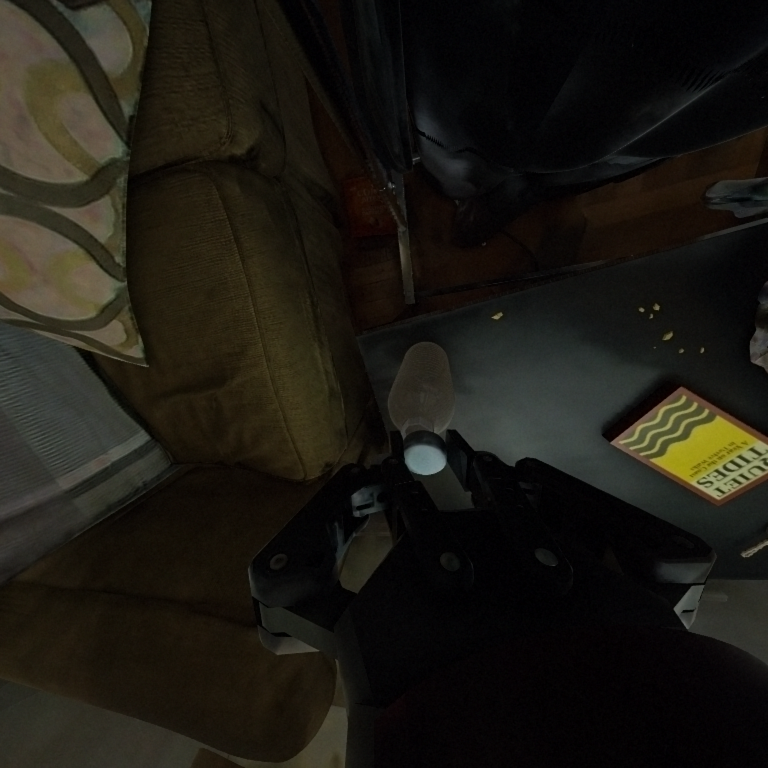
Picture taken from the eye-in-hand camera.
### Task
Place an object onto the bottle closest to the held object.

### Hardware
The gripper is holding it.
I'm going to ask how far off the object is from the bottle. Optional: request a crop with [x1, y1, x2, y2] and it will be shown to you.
[380, 390, 480, 490]
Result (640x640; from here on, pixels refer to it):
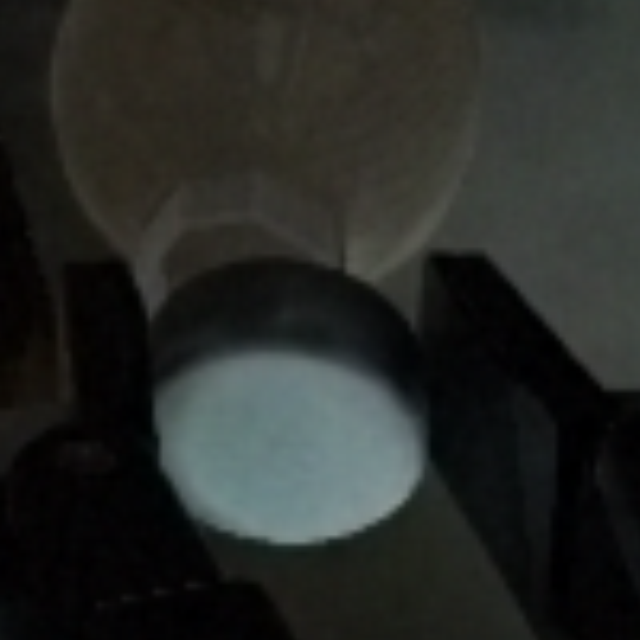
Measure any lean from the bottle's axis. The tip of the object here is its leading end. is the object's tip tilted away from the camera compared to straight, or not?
no
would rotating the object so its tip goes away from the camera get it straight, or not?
yes
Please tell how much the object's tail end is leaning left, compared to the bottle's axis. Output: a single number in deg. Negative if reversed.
-1
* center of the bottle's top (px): [236, 299]
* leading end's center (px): [280, 360]
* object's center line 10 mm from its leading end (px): [278, 429]
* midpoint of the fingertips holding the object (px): [273, 338]
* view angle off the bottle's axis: 34 deg
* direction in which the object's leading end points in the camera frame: [0.17, -0.51, 0.85]
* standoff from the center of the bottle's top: 11.6 mm
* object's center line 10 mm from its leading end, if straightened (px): [278, 418]
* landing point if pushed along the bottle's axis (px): [283, 299]
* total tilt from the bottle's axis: 9 deg
